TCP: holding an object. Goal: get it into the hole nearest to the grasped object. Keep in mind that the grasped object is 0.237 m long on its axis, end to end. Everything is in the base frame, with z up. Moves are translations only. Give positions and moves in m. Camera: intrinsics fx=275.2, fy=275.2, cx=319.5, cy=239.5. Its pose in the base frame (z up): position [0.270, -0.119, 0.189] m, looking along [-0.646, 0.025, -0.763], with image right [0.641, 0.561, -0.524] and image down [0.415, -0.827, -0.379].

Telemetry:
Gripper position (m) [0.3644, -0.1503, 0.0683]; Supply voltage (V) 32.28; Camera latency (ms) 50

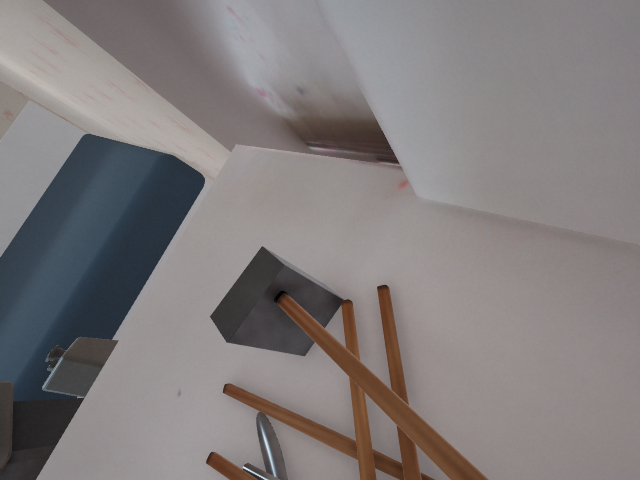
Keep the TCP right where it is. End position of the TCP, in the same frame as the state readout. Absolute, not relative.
[0.3644, -0.1503, 0.0683]
